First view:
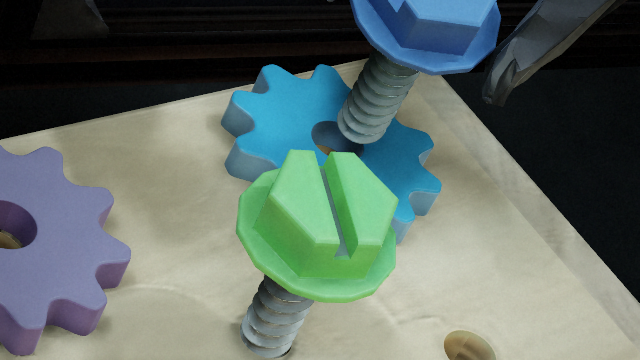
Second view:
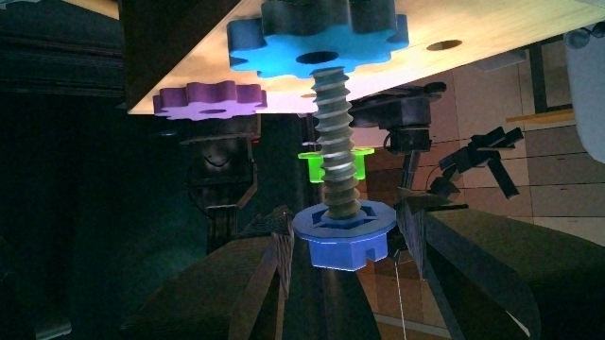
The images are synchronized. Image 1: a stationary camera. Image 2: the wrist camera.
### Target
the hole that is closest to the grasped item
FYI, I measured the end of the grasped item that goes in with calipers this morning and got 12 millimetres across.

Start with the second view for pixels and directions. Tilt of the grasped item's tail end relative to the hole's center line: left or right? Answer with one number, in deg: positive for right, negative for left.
0
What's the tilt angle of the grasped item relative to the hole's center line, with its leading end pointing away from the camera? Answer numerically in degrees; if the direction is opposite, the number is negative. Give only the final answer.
-14
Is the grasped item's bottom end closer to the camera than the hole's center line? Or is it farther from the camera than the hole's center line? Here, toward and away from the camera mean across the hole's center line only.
Closer
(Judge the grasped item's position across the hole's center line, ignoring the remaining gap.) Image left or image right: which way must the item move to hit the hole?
Image left
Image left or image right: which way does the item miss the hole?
Image right
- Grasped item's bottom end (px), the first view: (356, 127)
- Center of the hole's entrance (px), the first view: (337, 140)
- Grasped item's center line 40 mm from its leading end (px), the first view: (412, 28)
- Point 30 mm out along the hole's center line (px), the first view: (386, 48)
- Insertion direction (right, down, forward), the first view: [-0.36, 0.68, 0.64]
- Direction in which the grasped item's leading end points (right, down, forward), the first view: [-0.29, 0.51, 0.81]
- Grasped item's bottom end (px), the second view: (326, 67)
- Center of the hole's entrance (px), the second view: (317, 58)
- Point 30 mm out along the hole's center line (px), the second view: (326, 156)
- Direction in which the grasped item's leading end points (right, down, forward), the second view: [-0.12, -0.96, -0.24]
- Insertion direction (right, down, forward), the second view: [-0.10, -1.00, 0.01]
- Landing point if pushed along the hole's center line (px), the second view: (325, 54)
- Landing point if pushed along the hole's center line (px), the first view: (350, 138)
